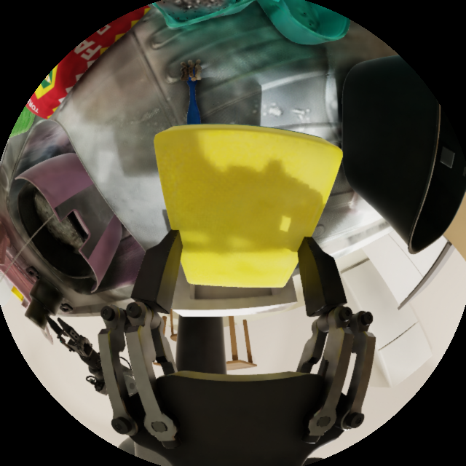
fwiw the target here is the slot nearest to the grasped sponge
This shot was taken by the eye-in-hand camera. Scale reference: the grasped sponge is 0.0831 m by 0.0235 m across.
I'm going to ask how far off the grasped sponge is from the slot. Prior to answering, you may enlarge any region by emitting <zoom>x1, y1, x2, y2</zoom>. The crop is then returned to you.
<zoom>150, 120, 390, 360</zoom>
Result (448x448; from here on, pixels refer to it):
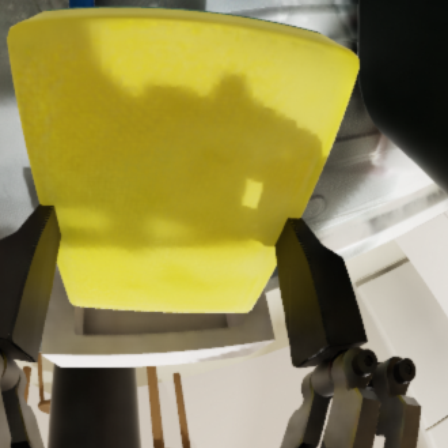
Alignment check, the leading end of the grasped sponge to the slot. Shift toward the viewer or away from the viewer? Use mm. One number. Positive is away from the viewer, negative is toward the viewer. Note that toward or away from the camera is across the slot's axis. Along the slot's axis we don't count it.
-1.8
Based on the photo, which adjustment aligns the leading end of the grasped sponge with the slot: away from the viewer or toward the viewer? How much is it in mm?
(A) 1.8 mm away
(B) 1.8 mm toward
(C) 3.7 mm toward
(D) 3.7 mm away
B
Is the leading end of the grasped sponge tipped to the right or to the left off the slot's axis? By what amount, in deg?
Right, 3°
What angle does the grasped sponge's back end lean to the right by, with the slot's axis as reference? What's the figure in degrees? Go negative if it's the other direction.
-3
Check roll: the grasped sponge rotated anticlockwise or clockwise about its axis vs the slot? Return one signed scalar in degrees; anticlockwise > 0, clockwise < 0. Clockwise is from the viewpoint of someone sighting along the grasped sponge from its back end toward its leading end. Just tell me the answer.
-6
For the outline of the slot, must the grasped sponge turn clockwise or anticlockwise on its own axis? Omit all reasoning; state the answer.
Anticlockwise
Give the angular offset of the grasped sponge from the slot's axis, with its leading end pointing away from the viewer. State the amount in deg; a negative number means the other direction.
-10
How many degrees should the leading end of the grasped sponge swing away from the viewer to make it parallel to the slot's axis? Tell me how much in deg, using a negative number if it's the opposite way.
10
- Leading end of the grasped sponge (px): (161, 291)
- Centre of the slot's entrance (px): (160, 306)
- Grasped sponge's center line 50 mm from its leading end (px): (170, 215)
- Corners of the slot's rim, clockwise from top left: (75, 283), (236, 276), (245, 325), (73, 335)
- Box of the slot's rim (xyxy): [73, 276, 245, 335]
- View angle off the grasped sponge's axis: 32°
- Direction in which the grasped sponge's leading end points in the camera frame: [-0.04, 0.72, 0.69]
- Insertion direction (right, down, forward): [-0.06, 0.58, 0.81]
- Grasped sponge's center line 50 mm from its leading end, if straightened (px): (173, 236)
